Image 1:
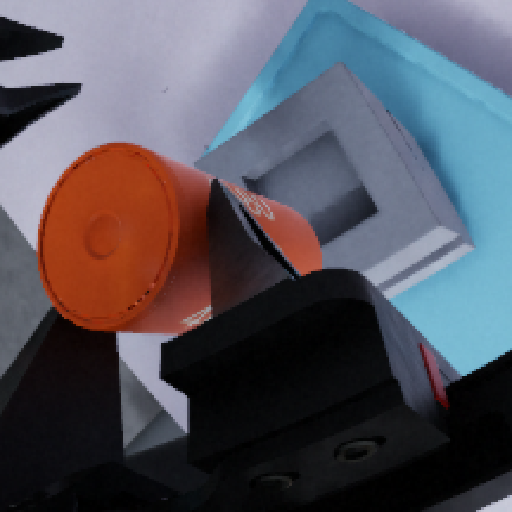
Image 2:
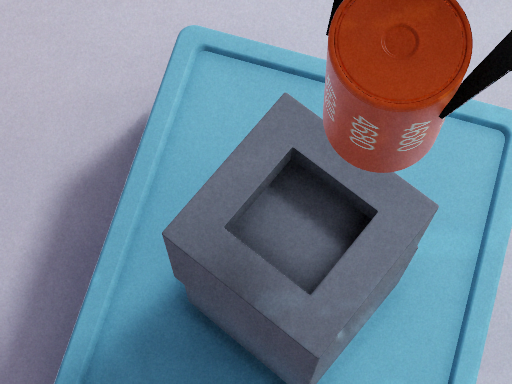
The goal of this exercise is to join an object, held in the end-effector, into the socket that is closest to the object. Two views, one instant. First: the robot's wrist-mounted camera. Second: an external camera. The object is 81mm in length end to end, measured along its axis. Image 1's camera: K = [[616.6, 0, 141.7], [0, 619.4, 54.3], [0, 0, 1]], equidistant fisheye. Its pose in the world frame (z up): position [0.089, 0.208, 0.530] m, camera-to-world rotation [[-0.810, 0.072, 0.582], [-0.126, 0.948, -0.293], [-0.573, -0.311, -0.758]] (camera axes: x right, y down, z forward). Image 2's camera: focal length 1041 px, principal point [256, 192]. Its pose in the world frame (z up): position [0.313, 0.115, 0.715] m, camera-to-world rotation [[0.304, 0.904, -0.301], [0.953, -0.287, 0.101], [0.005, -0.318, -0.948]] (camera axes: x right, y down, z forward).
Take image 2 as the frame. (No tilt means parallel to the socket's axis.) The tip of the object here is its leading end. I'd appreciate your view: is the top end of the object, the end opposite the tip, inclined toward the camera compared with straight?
Yes
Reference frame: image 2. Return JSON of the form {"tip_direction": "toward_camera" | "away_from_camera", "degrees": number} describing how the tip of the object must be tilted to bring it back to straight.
{"tip_direction": "toward_camera", "degrees": 6}
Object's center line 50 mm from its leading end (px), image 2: [392, 73]
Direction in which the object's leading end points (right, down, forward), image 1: [0.62, 0.37, 0.69]
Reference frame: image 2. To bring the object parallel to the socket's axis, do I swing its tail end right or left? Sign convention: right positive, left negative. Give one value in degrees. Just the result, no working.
1
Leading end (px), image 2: [381, 116]
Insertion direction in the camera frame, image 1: [0.57, 0.31, 0.76]
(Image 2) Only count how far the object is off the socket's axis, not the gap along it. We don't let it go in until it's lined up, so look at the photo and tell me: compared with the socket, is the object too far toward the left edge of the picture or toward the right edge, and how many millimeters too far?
Toward the right edge, 22.9 mm
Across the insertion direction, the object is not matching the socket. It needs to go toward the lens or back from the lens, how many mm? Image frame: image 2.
Toward the lens, 27.9 mm.
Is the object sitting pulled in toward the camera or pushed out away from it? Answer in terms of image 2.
Pushed out away from the camera, 27.9 mm.
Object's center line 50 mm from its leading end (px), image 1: [175, 251]
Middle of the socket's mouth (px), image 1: [306, 193]
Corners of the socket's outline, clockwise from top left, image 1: [239, 175], [325, 117], [379, 211], [284, 268]
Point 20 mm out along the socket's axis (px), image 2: [303, 205]
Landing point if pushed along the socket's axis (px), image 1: [323, 270]
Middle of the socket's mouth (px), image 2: [301, 219]
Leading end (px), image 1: [260, 268]
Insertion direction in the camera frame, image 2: [0.00, 0.32, 0.95]
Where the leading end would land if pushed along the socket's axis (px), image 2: [363, 174]
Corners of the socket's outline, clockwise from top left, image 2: [292, 146], [378, 211], [310, 296], [222, 227]
